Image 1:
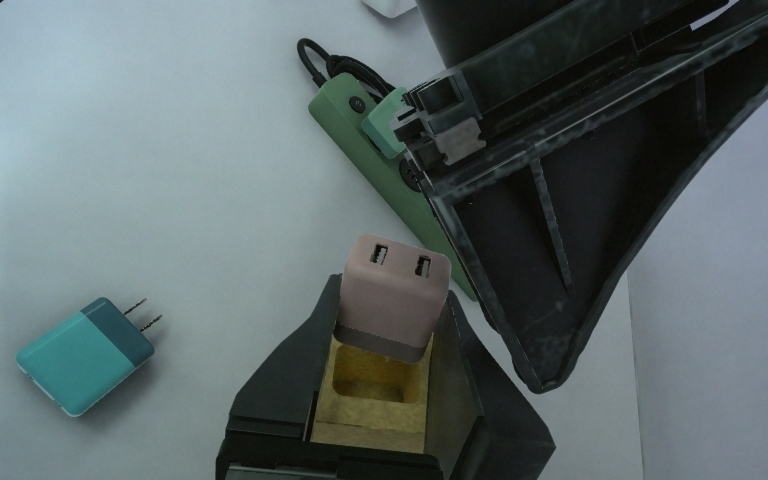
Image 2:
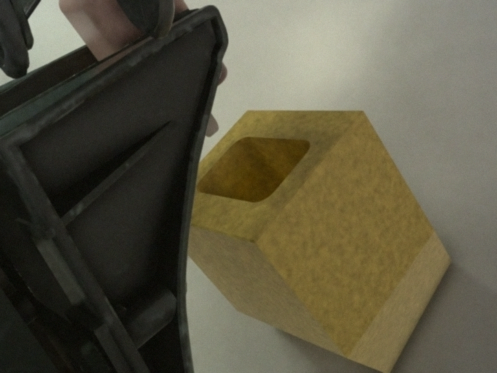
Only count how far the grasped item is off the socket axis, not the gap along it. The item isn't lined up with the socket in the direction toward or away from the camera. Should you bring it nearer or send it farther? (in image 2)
Nearer

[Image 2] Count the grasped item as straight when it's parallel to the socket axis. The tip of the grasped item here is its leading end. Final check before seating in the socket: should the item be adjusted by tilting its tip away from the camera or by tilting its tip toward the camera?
It should be adjusted by tilting its tip 2° away from the camera.

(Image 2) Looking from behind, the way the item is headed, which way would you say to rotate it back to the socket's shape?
Counterclockwise.

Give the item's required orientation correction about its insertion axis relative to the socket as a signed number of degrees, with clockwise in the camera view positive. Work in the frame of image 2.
-11°

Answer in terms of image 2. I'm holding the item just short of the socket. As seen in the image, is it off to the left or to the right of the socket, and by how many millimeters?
To the left, 4.8 mm

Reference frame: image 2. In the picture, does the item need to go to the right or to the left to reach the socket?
It needs to go to the right.

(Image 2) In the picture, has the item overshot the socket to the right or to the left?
It has overshot to the left.

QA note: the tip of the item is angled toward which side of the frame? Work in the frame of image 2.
Left

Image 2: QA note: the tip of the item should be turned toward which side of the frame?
Right

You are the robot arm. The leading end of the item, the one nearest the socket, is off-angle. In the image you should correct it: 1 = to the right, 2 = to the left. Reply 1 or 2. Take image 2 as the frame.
1
